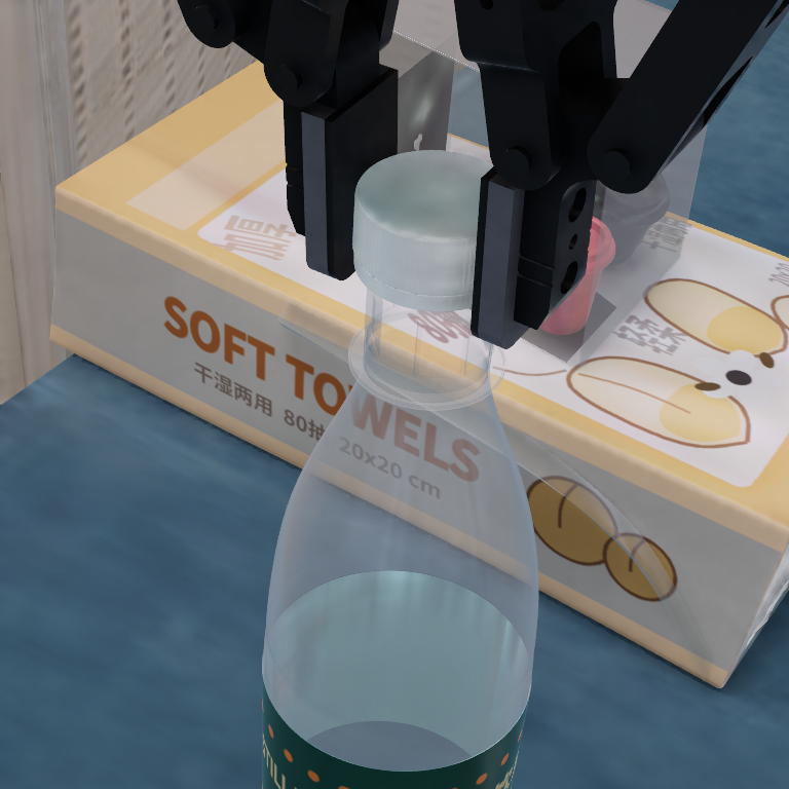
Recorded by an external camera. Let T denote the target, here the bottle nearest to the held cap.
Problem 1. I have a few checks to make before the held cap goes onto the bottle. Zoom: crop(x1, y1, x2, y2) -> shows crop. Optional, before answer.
crop(260, 110, 540, 390)
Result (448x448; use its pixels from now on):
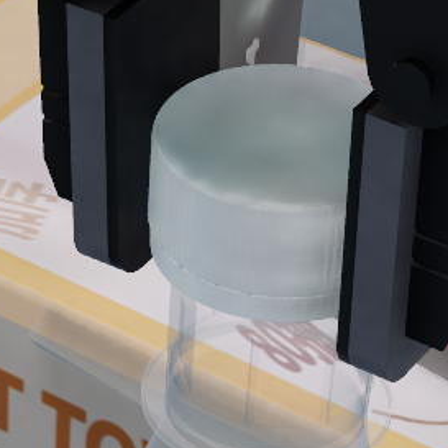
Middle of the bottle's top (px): (277, 279)
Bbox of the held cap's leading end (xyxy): [150, 176, 403, 323]
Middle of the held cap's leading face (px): (277, 247)
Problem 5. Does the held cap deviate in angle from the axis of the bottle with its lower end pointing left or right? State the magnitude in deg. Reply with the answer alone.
1° right
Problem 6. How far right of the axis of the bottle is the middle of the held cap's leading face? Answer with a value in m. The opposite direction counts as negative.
0.000
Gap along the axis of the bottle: 0.003 m
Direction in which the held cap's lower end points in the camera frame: [-0.05, 0.77, 0.63]
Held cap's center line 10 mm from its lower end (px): (282, 177)
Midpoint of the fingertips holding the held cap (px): (275, 238)
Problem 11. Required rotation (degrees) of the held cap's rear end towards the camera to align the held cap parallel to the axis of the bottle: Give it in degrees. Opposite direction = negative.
-1
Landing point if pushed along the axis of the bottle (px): (275, 267)
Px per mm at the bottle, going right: 8.4
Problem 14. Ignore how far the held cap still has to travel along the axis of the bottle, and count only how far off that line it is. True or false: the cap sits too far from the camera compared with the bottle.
True
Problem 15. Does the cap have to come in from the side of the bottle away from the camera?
Yes
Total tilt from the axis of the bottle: 1°
